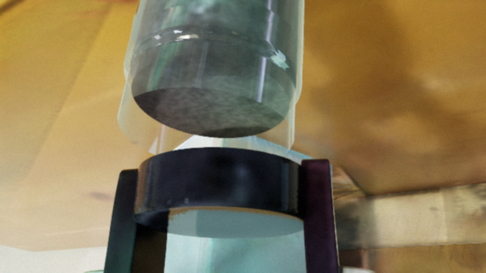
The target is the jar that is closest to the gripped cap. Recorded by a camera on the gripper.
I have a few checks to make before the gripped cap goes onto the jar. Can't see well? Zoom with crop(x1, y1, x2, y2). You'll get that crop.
crop(60, 0, 330, 270)
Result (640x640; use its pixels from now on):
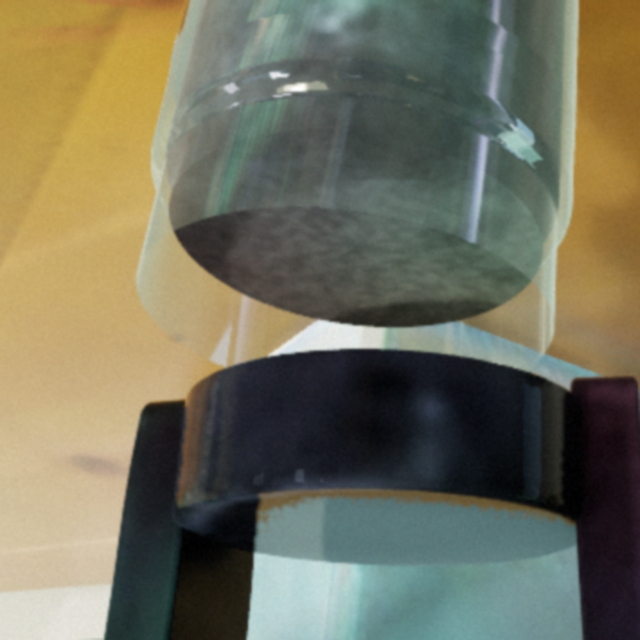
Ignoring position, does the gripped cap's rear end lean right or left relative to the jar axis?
right
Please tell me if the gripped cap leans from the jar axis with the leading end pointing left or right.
left
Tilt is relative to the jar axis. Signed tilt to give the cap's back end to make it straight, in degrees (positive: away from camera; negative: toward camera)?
-4°
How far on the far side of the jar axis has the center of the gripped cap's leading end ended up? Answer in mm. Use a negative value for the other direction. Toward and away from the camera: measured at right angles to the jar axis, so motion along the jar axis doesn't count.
20
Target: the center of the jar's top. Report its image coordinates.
(356, 244)
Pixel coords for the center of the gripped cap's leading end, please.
(388, 418)
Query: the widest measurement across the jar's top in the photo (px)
377
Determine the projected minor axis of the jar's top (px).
190
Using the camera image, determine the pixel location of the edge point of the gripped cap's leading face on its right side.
(583, 428)
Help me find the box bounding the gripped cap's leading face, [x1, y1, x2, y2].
[186, 347, 589, 467]
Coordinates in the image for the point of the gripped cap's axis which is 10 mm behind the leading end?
(384, 506)
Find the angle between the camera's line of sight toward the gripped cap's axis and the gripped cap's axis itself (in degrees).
73
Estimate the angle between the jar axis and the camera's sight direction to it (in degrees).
60
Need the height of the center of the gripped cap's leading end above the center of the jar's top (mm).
10
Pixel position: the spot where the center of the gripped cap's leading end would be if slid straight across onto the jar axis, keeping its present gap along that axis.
(344, 337)
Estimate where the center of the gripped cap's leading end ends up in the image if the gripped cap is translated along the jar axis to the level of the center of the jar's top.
(397, 337)
